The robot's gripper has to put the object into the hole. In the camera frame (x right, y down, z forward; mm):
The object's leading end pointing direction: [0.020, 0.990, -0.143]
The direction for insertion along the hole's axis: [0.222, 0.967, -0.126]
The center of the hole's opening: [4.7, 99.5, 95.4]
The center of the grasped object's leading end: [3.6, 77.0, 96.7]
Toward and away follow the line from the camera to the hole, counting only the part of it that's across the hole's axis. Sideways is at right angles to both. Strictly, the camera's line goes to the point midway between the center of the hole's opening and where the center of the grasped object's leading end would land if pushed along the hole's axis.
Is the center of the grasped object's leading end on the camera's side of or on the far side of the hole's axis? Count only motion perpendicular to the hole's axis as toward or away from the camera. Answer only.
camera's side
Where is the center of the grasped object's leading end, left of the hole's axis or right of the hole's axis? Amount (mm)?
right, 4 mm
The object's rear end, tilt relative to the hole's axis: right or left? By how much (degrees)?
right, 12°
